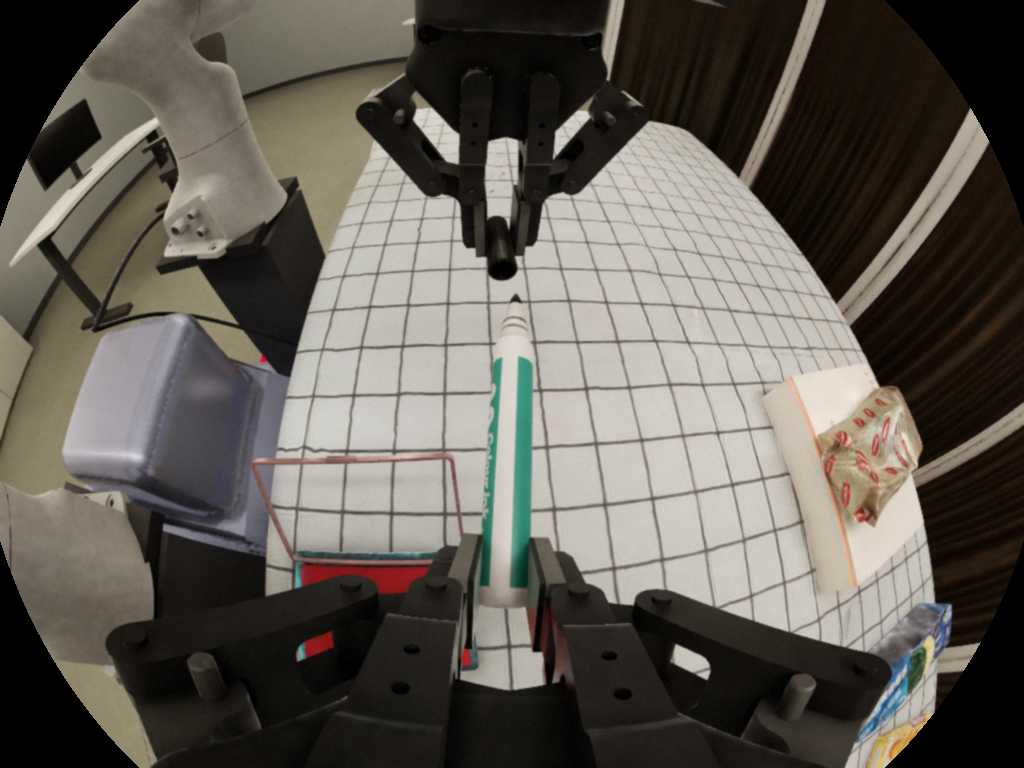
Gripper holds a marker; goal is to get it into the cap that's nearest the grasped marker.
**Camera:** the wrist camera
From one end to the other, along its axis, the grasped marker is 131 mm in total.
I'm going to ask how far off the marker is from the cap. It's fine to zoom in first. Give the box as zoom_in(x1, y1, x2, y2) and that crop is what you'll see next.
zoom_in(440, 210, 580, 350)
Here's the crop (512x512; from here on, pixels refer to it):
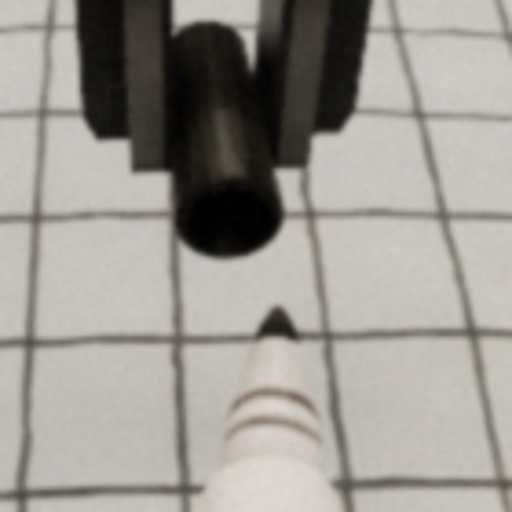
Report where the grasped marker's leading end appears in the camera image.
(278, 309)
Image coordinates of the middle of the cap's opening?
(229, 221)
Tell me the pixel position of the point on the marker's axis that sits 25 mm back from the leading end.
(271, 461)
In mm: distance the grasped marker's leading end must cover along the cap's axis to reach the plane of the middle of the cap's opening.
25.9 mm
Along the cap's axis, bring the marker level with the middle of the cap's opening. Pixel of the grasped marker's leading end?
(256, 180)
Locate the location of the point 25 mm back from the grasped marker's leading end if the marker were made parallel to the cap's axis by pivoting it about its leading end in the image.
(303, 461)
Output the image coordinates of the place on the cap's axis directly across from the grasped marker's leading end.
(248, 351)
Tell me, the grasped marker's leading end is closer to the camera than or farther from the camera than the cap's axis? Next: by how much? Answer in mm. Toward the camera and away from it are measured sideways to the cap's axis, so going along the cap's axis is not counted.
closer, 7.2 mm
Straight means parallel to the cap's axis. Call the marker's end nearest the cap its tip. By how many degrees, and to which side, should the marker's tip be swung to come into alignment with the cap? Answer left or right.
8 degrees, left
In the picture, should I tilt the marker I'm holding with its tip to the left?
Yes
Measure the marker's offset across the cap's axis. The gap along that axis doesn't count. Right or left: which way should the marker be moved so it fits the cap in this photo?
left
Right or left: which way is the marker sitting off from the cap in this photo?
right
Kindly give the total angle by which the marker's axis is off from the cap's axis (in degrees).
8°
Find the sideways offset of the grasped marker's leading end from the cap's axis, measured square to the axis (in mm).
8.5 mm
